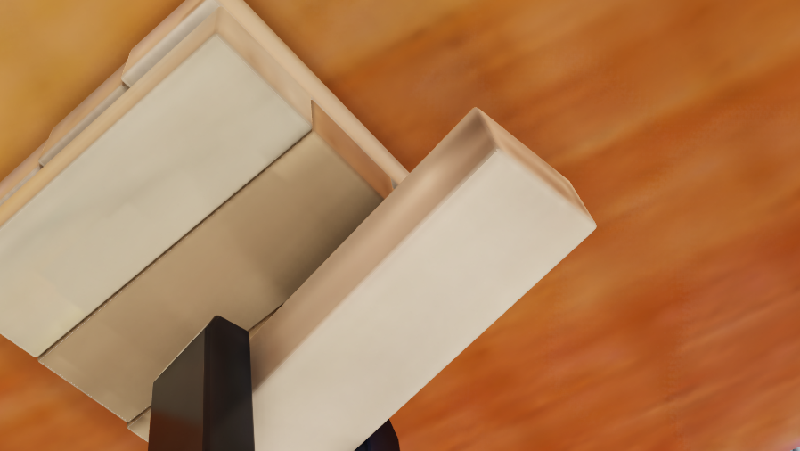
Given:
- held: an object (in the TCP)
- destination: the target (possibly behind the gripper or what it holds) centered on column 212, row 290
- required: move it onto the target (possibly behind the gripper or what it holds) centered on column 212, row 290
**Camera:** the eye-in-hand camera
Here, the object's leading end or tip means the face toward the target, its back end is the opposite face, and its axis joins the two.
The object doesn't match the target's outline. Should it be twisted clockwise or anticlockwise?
clockwise

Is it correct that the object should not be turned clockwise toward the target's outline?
No

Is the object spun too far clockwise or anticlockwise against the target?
anticlockwise

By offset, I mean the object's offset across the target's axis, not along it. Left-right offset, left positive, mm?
-30.4 mm

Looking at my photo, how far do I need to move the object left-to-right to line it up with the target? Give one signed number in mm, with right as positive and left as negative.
-30.4 mm

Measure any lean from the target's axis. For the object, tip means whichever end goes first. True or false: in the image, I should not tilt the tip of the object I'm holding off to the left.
True

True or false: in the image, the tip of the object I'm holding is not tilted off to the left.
False

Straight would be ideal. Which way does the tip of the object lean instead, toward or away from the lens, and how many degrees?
Toward the lens, 2°

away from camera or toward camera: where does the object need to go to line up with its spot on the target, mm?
away from camera, 8.9 mm

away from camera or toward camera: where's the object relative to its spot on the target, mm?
toward camera, 8.9 mm
